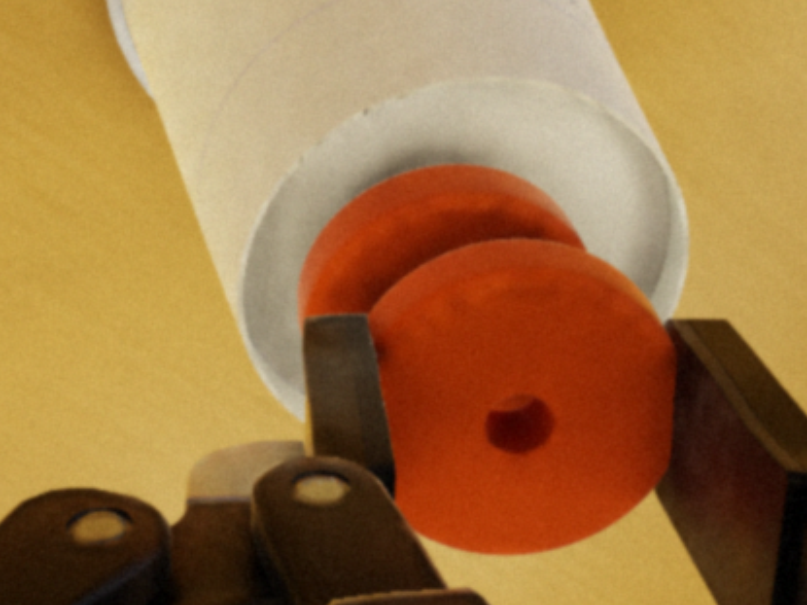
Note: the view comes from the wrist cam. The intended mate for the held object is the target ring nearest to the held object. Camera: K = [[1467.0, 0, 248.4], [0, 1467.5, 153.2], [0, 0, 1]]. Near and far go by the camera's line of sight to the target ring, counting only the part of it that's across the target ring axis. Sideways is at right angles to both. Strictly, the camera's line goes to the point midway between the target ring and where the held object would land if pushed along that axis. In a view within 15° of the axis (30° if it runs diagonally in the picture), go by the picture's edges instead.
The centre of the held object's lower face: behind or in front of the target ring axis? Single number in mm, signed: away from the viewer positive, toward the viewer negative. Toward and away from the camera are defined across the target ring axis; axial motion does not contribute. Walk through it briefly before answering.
Leading end at (504, 377), target ring at (455, 329)
Gap along the axis ≈ 11.9 mm
Pushed straight on, it lands at (479, 317)
Its miss has a component of 3.3 px toward the viewer
Scale that way ≈ 6.42 px/mm
Offset = 3.3 / 6.42 = 0.5 mm
Answer: -0.5

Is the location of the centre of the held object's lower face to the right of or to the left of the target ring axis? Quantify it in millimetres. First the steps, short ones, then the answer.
Leading end at (504, 377), target ring at (455, 329)
Gap along the axis ≈ 11.9 mm
Pushed straight on, it lands at (479, 317)
Its miss has a component of 26.7 px to the right
Scale that way ≈ 8.13 px/mm
Offset = 26.7 / 8.13 = 3.3 mm
Answer: 3.3 mm right

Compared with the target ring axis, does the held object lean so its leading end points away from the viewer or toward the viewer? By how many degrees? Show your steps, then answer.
If it were straight, the held object would be seen about 41° from end-on
It's seen about 34° from end-on
Its tail end leans 41 - 34 = 7° toward the viewer, so its leading end points away from the viewer
Answer: 7° away

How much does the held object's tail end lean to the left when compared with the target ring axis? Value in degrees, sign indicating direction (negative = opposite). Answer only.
3

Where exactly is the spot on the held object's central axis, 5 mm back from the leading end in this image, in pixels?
(512, 400)

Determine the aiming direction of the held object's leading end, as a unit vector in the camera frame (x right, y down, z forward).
[-0.01, -0.40, 0.92]

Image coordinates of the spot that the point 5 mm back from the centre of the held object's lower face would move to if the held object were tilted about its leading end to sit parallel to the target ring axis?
(515, 404)
